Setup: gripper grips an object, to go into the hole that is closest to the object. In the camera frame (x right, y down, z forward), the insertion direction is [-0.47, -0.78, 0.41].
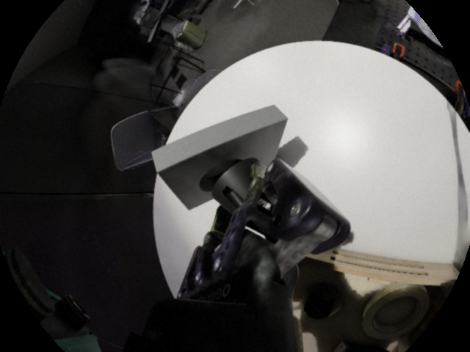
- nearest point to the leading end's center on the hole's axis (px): (231, 191)
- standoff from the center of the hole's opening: 22.5 mm
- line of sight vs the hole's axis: 64 deg
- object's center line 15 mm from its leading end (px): (245, 190)
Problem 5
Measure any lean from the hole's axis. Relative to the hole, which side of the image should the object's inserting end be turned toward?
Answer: Right
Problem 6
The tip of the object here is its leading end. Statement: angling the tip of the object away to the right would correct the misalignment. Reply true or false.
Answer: true
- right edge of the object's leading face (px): (259, 162)
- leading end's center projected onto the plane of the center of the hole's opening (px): (227, 164)
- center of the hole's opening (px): (223, 176)
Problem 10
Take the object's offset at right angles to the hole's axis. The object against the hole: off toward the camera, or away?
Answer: toward the camera
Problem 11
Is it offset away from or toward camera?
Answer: Toward
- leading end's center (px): (236, 180)
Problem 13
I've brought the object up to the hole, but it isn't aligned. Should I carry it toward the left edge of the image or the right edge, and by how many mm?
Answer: The left edge, 11.3 mm
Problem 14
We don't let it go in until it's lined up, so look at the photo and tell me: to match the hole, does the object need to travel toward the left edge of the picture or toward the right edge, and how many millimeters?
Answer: Toward the left edge, 11.3 mm
